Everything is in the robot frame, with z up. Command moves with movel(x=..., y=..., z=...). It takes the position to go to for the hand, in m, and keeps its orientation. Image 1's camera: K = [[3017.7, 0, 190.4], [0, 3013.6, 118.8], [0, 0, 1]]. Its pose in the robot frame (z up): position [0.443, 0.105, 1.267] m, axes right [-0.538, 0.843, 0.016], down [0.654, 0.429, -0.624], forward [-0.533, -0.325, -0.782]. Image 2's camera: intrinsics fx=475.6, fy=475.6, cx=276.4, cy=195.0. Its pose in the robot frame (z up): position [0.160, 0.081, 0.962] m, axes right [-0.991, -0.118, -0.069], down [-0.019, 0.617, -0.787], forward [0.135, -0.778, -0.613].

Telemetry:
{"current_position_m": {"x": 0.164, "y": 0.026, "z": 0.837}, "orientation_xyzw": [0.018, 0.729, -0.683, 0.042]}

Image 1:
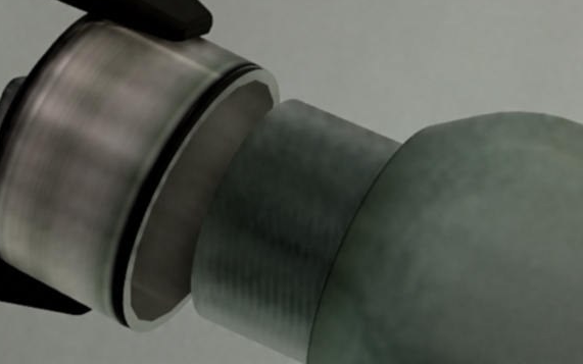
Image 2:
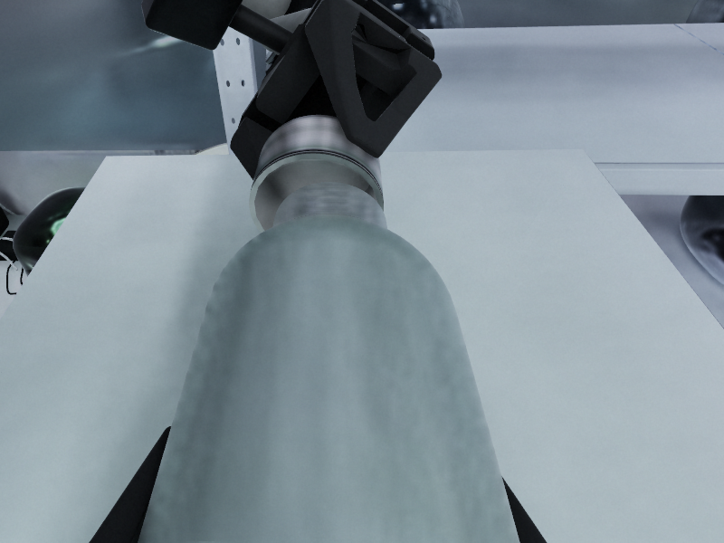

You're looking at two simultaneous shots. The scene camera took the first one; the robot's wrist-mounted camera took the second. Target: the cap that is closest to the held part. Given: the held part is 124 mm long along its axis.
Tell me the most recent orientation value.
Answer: [0.018, 0.729, -0.683, 0.042]

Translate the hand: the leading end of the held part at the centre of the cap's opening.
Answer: movel(x=0.170, y=0.019, z=0.841)
